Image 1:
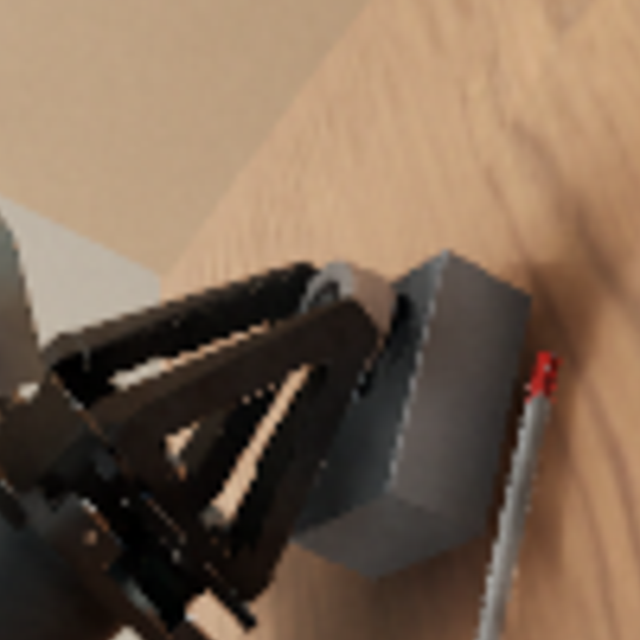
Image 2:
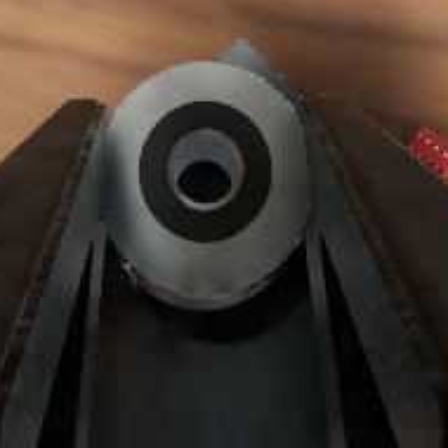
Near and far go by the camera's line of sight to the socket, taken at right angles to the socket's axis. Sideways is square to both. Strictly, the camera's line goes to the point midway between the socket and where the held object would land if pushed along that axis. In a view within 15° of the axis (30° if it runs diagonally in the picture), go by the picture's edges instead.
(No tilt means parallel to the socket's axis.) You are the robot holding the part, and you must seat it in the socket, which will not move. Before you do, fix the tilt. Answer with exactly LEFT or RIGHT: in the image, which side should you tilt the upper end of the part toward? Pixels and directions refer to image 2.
LEFT
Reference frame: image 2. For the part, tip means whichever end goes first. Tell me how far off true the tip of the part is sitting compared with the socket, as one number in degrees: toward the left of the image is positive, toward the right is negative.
4°
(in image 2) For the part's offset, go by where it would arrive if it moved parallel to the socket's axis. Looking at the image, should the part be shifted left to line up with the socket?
No
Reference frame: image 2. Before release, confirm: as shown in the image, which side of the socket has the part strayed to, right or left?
Left
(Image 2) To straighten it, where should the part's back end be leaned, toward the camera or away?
It should be leaned away from the camera.
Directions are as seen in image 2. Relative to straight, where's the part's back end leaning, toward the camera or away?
It's leaning toward the camera.
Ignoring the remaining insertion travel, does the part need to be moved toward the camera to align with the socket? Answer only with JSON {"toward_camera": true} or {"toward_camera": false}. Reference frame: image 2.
{"toward_camera": true}
